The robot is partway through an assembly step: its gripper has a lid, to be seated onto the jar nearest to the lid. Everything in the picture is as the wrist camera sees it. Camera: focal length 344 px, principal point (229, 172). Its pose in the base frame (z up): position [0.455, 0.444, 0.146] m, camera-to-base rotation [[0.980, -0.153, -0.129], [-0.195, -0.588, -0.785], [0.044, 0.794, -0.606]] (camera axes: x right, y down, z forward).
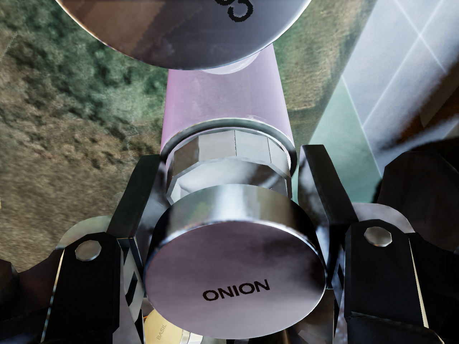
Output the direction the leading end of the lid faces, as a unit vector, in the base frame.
[-0.03, -0.33, -0.94]
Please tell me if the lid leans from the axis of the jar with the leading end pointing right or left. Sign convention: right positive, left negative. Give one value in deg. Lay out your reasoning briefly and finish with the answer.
Leading end at (234, 249)
10 mm back along its center line: (235, 280)
If it were straight, that would be at (236, 287)
The difference has a component of 0.8 px left
At about 4.09 px/mm, that's 0.8 / 4.09 = 0.2 mm
Its tail end leans asin(0.2 / 10) = 1° that way, so its leading end points right
Answer: 1
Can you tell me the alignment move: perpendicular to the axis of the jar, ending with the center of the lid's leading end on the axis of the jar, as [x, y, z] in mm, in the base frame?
[-0.4, -0.3, 0.0]
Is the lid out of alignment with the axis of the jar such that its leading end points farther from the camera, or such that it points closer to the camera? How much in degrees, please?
farther, 19°
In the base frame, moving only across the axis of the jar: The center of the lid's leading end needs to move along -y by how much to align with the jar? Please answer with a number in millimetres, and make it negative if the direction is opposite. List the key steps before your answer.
Move right ≈ -0.4 mm, along [0.99, -0.16, 0.00]
Move farther from the camera ≈ 0.4 mm, along [-0.16, -0.99, 0.00]
y: -0.4 × -0.16 + 0.4 × -0.99 = -0.3 mm
Answer: 0.3
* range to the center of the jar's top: 10.2 cm
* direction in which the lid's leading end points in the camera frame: [-0.01, -0.55, 0.83]
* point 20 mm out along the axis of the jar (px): (233, 260)
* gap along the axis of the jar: 17.1 mm
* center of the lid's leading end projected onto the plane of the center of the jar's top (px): (231, 196)
